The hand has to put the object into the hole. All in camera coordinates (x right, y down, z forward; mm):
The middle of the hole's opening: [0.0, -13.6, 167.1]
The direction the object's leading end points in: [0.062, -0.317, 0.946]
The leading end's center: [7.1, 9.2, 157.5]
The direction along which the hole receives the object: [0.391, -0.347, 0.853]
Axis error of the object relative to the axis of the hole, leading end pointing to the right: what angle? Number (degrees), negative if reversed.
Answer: -19
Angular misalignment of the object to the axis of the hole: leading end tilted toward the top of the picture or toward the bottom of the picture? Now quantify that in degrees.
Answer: Down, 4°
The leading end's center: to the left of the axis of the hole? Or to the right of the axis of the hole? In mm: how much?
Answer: Right, 13.4 mm
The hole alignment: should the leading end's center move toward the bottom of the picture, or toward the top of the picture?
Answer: Up
